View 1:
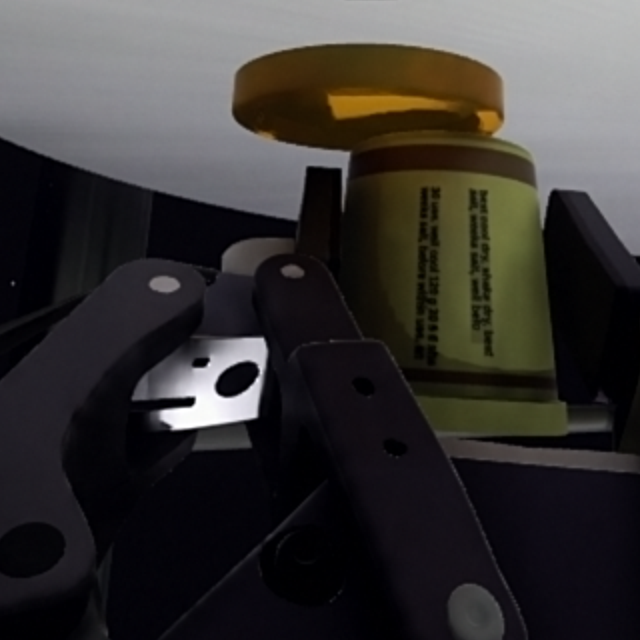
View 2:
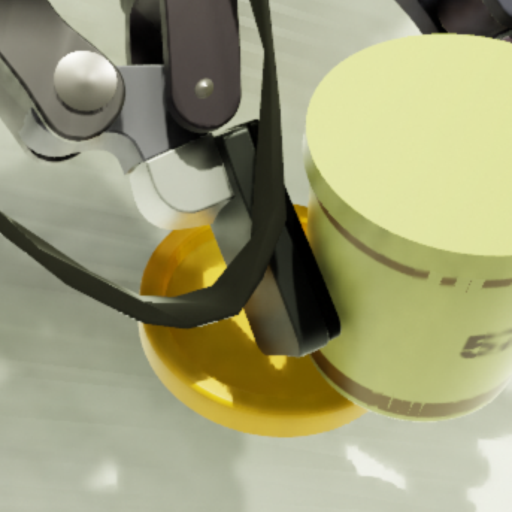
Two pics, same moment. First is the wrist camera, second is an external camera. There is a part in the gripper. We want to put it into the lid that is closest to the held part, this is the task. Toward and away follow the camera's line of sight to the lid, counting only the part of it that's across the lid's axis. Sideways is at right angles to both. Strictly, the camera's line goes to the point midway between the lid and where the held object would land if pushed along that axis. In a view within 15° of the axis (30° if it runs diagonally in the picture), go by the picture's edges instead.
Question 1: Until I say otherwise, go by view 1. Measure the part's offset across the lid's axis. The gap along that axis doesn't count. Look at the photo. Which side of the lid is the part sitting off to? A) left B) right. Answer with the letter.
B

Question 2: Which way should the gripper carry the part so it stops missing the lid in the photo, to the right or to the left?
It should carry it to the left.

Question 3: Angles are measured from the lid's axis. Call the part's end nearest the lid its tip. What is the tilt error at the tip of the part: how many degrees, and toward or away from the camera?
2° away from the camera

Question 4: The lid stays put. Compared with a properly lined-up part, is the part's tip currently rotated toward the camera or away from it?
The tip is rotated 2° away from the camera.

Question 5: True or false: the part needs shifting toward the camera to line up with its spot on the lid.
True

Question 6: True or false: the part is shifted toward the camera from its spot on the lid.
False

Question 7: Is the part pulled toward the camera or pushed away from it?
pushed
